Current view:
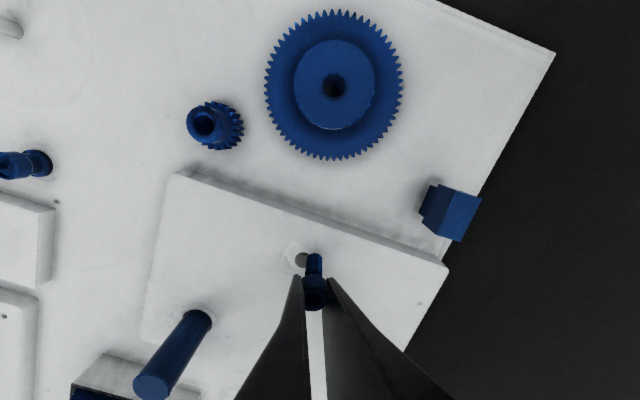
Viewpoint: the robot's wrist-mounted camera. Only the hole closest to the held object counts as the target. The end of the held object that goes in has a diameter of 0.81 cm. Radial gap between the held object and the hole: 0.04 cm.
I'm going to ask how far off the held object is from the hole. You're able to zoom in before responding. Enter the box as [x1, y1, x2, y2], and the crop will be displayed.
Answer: [260, 220, 360, 320]
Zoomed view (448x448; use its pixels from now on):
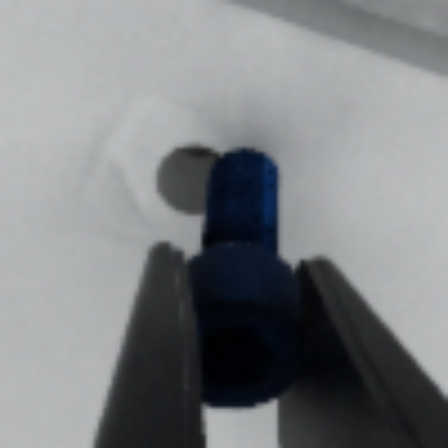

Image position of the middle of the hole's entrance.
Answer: (194, 180)

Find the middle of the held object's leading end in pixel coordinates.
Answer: (244, 175)

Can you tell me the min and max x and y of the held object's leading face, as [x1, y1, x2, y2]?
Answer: [209, 145, 279, 205]

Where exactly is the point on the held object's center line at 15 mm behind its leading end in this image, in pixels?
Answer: (239, 260)

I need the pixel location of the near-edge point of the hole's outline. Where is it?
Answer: (198, 146)

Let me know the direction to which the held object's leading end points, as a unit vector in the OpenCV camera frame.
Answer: [0.01, -0.33, 0.94]

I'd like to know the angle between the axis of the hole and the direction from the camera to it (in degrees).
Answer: 30 degrees

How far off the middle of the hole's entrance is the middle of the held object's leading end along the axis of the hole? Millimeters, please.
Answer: 1.7 mm

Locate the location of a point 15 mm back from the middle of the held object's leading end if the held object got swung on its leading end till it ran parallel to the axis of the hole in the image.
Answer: (238, 250)

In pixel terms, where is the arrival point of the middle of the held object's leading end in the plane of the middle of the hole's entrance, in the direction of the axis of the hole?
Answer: (244, 168)

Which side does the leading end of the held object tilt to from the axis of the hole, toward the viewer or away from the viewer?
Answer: Toward

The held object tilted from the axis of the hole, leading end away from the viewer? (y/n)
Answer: No

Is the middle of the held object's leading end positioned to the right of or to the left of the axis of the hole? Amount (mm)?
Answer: Right, 5.7 mm

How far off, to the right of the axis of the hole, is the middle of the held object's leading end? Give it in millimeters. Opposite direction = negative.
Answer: 5.7

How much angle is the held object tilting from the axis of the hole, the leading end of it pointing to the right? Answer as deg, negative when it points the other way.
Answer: -1

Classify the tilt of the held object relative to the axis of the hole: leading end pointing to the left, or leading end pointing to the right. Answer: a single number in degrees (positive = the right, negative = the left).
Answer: -1

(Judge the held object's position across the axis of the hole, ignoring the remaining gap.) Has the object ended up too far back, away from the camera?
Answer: No

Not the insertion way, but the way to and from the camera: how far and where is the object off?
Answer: 2.4 mm too close to the camera
